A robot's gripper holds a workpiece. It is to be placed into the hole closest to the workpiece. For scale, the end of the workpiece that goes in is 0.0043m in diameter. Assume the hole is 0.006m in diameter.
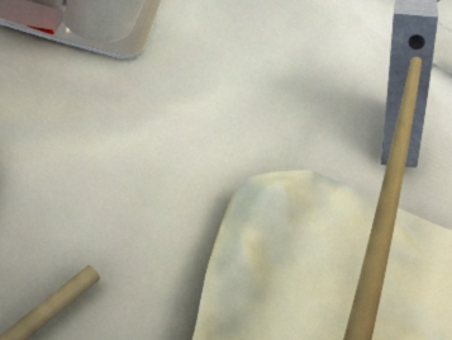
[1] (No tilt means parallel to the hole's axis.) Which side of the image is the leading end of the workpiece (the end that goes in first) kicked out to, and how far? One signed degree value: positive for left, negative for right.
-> -6°
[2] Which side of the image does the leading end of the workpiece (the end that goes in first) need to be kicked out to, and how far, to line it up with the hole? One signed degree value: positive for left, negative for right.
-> 6°
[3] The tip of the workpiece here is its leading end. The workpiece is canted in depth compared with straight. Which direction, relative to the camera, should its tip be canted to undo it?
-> Away from the camera
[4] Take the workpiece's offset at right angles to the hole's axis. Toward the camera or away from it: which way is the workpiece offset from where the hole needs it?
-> Away
